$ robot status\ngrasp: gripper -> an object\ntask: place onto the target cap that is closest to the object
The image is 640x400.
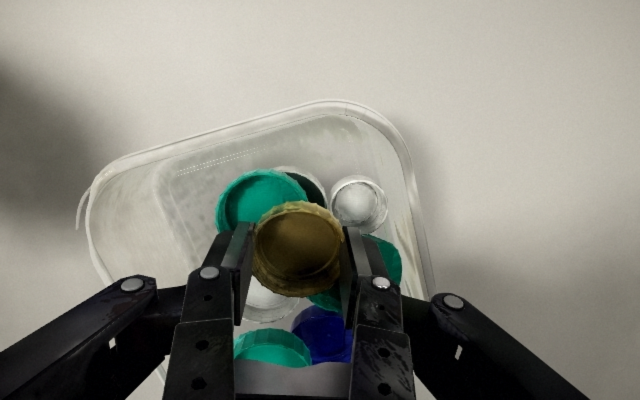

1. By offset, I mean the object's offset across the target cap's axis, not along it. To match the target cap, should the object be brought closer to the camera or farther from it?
Closer
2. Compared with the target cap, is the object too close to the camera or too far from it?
Too far
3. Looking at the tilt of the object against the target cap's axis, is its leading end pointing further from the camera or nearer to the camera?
nearer
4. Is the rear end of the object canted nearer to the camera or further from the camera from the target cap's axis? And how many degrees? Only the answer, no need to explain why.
further, 3°
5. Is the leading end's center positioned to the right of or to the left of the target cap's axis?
right
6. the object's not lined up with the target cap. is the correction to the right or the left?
to the left
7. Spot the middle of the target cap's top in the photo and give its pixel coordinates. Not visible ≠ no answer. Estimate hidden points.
(262, 219)
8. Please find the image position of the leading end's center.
(298, 242)
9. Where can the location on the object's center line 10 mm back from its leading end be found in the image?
(298, 254)
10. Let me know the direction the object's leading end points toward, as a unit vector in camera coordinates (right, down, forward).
[-0.04, -0.36, 0.93]
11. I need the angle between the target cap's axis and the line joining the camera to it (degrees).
22°
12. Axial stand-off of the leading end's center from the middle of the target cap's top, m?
0.002 m
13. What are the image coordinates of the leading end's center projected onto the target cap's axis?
(262, 221)
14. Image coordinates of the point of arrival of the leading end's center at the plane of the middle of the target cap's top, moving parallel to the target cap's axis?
(298, 240)
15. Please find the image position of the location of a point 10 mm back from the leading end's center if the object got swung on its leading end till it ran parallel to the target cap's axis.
(298, 253)
